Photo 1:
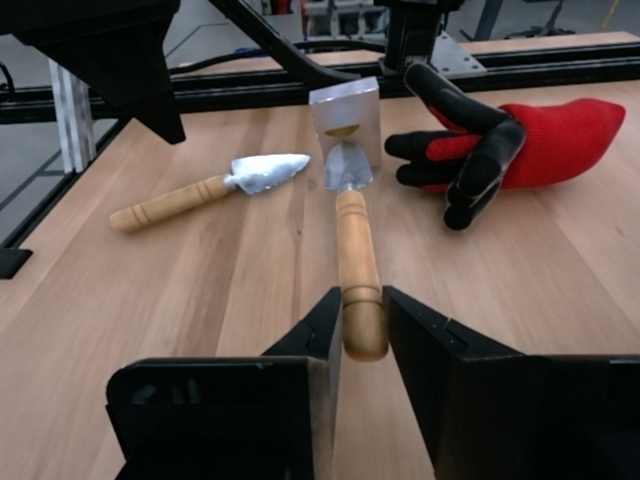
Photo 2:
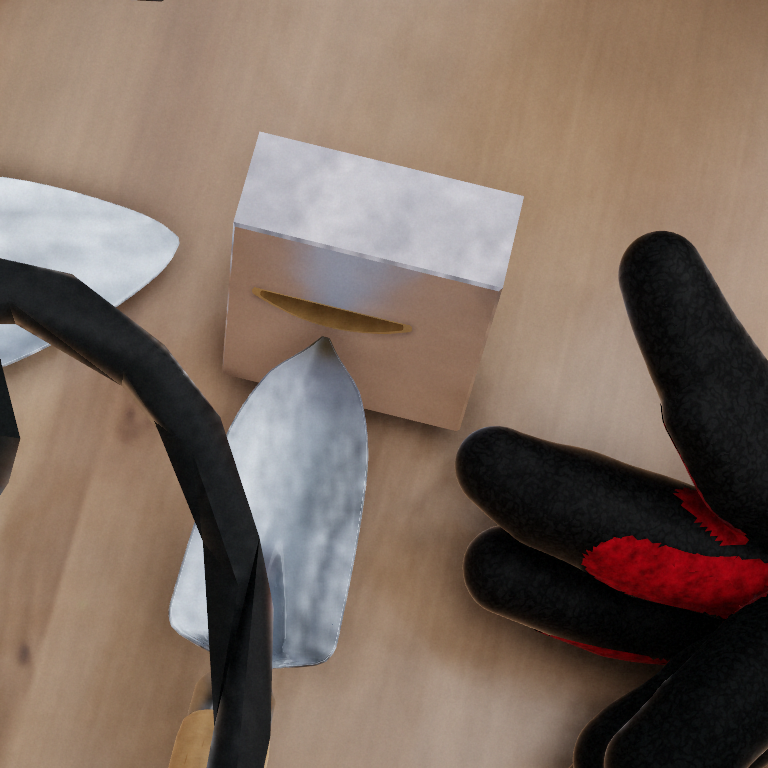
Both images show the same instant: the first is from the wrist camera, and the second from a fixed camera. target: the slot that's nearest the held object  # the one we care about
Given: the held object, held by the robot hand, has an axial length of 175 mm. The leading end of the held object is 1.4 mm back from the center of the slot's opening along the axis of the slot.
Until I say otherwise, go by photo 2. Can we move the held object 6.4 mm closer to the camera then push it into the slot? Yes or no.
No. Tilt the held object's tail end 5° farther from the camera, pivoting on its leading end. Then make that move, and slide it straight in.
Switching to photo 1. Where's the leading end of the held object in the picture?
(343, 140)
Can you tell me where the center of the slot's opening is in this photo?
(342, 132)
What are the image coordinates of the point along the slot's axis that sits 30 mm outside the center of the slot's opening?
(344, 154)
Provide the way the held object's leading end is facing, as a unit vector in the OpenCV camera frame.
[0.01, -0.72, 0.69]
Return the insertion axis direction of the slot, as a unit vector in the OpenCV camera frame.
[0.00, -0.78, 0.62]
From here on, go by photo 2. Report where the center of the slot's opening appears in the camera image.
(330, 317)
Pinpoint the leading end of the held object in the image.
(325, 337)
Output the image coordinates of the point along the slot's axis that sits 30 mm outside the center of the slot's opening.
(294, 455)
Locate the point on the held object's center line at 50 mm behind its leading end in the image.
(268, 561)
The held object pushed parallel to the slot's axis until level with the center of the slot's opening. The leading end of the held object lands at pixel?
(327, 331)
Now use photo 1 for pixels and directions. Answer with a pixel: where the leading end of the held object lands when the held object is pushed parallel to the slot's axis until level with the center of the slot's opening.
(343, 139)
